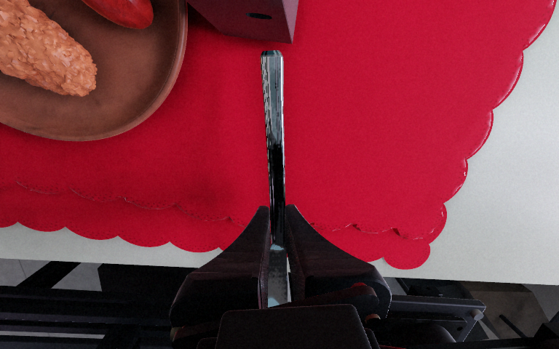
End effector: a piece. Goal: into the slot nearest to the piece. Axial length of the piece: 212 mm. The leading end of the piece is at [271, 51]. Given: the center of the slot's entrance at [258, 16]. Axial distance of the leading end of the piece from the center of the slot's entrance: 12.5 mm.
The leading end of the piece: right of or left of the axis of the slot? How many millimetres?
right, 6.9 mm
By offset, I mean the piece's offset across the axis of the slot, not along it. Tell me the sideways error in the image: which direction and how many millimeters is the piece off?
Right, 6.9 mm
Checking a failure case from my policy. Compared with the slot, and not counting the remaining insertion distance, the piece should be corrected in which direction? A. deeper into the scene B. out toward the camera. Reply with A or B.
A
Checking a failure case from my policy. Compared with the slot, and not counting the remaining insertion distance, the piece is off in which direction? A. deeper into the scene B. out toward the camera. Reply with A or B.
B
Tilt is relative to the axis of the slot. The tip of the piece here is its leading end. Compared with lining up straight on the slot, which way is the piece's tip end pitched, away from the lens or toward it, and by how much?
Toward the lens, 3.1°
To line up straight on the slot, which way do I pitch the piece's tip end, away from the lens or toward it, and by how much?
Away from the lens, 3.1°
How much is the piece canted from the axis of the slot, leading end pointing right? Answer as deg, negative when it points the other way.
-9.7
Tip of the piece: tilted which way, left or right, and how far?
9.7° to the left
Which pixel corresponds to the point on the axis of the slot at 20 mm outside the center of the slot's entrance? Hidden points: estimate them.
[254, 67]
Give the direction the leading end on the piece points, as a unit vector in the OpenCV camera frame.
[-0.02, -0.92, -0.39]
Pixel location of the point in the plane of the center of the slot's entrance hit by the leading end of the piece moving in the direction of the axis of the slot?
[275, 17]
